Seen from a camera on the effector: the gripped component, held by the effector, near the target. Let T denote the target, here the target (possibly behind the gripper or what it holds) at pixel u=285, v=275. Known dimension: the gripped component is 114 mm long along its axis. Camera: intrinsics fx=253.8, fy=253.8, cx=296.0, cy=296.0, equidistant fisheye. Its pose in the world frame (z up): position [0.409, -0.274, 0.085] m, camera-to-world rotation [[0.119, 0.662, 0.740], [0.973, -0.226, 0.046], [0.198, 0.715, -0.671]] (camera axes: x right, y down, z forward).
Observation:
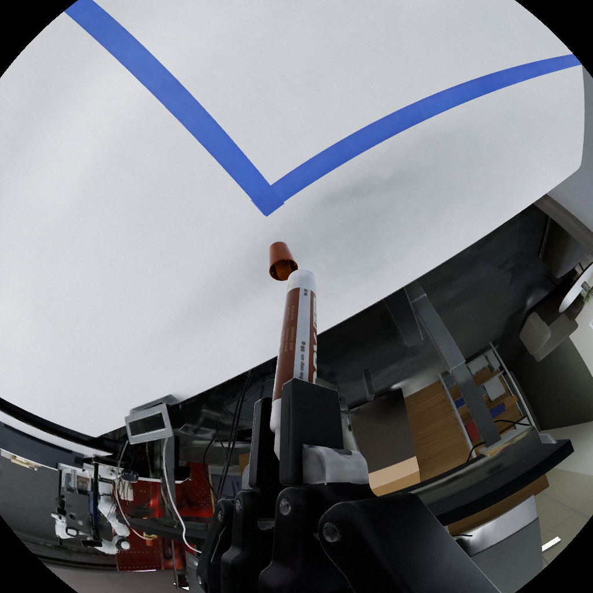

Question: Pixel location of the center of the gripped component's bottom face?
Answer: (302, 280)
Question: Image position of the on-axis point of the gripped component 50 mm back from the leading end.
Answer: (298, 345)
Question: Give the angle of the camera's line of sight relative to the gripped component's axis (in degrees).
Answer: 37.3 deg
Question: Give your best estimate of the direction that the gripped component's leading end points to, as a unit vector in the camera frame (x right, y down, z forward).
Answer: [0.06, -0.65, 0.76]
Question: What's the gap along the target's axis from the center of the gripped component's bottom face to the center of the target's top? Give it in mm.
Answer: 9.2 mm
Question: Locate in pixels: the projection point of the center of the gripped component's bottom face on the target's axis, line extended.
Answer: (287, 285)
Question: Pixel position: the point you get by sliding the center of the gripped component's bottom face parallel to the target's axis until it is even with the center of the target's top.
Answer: (299, 271)
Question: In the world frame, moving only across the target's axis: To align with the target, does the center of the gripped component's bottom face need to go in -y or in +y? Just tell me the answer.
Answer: -y
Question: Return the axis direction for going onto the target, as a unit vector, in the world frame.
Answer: [0.00, 0.00, -1.00]
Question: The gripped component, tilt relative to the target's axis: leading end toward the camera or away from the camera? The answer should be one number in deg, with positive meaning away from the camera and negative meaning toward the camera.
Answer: 9.0
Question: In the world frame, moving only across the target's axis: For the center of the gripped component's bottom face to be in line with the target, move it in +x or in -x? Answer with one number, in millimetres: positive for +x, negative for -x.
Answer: 0.9
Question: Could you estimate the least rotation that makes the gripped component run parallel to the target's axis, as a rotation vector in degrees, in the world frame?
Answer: [-14, 8, 0]
